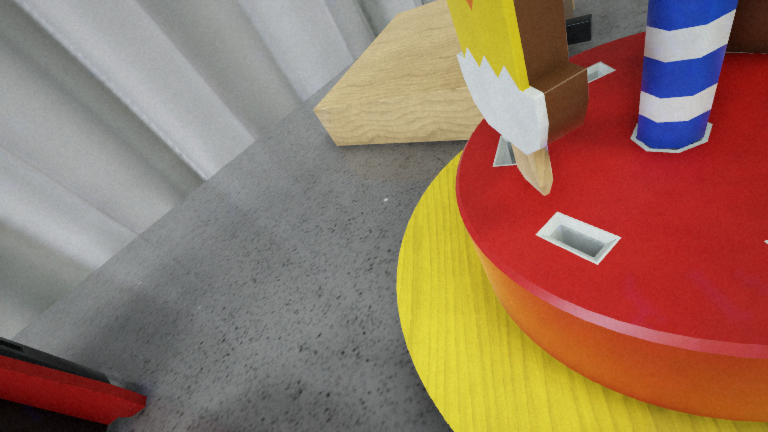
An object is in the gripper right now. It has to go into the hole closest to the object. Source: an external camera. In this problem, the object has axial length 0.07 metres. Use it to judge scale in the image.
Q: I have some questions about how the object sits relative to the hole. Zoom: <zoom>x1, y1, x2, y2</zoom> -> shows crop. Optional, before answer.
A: <zoom>410, 30, 700, 320</zoom>
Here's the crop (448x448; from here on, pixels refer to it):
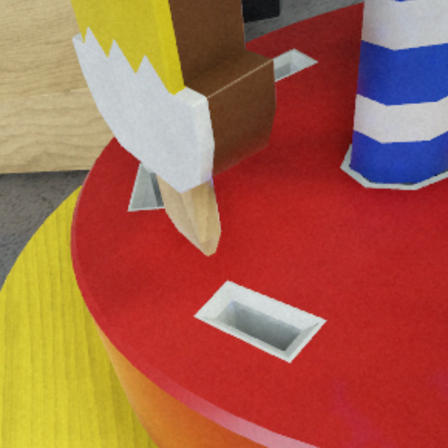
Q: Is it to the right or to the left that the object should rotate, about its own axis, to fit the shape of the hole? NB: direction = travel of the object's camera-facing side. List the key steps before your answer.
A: Across its leading end, its midline runs from (190, 244) to (202, 237)
Matched to the hole, that would run from (192, 245) to (200, 236)
So it's rolled about 21° to the left
So: right
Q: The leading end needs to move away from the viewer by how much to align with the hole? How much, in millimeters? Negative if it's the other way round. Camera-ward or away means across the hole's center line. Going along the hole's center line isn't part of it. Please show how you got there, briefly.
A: Leading end at (196, 240), hole at (256, 318)
Gap along the axis ≈ 9.2 mm
Pushed straight in, it lands at (204, 282)
Its miss has a component of 41.6 px away from the viewer
Scale that way ≈ 5.33 px/mm
Offset = 41.6 / 5.33 = 7.8 mm
So: -7.8
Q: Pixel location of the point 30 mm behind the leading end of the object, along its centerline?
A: (154, 46)
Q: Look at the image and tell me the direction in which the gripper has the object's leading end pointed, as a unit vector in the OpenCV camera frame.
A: [0.44, 0.63, 0.64]
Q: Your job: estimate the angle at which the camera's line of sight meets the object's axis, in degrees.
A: 45 degrees
